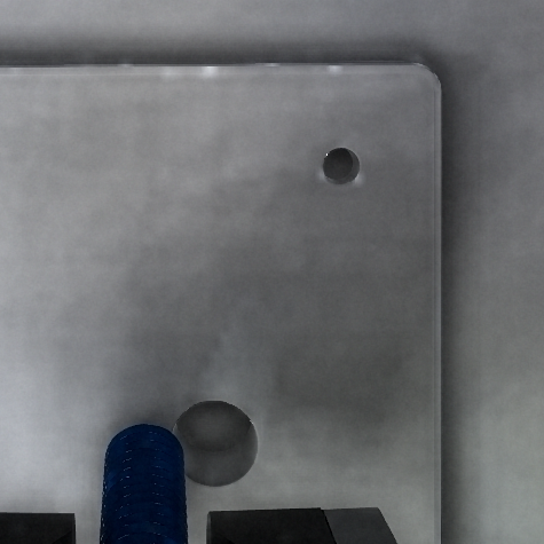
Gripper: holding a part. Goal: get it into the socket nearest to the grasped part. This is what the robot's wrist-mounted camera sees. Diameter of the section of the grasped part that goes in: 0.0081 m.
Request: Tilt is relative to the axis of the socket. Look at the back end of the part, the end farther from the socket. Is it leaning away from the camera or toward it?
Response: Away

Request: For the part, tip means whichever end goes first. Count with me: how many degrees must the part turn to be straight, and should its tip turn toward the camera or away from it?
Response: 15 degrees, away from the camera.

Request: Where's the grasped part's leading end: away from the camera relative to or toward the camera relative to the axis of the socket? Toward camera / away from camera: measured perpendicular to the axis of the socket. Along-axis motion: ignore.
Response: away

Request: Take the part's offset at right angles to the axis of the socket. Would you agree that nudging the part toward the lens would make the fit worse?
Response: No

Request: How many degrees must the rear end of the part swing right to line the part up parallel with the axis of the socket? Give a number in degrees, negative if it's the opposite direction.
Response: -4

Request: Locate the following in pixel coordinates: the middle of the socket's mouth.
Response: x=214, y=443

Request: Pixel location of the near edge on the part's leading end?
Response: x=146, y=420

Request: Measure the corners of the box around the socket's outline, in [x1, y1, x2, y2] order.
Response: [172, 401, 256, 486]

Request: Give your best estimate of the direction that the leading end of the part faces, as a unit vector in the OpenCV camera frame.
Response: [0.02, -0.28, 0.96]

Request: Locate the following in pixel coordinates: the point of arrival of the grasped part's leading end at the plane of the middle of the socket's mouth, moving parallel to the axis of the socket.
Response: x=145, y=447

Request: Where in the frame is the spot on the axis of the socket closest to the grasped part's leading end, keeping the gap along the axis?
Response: x=214, y=451

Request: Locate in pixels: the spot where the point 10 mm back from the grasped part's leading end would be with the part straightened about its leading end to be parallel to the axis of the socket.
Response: x=138, y=495

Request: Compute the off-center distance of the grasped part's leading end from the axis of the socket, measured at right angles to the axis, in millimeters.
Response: 7.3 mm
